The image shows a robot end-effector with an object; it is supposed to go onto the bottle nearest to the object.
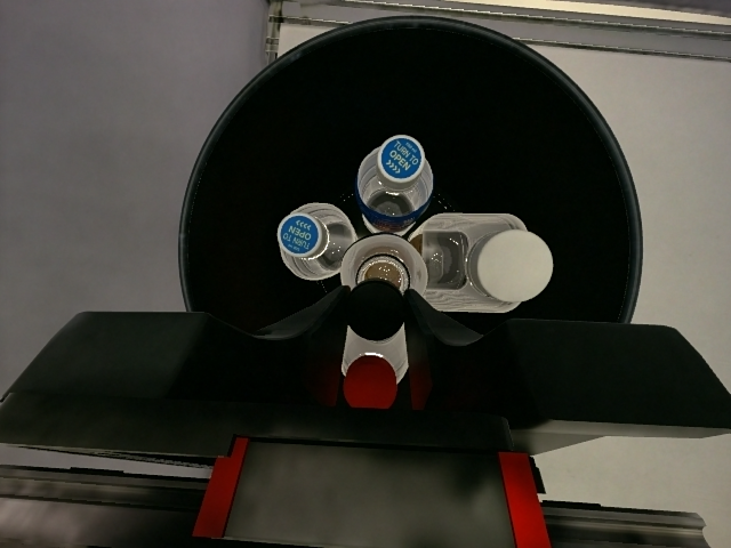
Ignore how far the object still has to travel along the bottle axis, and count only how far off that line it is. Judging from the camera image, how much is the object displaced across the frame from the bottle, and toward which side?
3.3 mm toward the left
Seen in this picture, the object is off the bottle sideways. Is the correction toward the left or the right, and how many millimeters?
Toward the right, 3.3 mm
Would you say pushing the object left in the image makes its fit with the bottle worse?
Yes
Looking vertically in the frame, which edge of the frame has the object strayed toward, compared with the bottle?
The bottom edge
